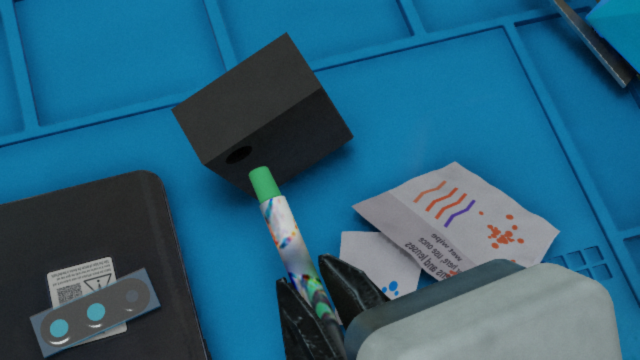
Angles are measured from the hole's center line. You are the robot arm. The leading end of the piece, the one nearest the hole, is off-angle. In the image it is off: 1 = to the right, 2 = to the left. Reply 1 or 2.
1
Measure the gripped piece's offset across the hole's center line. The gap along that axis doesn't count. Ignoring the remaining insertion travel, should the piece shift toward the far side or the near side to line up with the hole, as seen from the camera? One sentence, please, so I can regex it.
It should shift toward the far side.
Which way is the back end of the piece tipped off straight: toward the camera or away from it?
The back end is tipped away from the camera.
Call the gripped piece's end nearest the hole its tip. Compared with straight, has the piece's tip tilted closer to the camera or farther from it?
Closer to the camera.
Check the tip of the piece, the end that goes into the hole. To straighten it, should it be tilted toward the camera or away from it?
Away from it
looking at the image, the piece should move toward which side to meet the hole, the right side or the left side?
the left side
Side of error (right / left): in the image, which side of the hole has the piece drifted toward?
Right
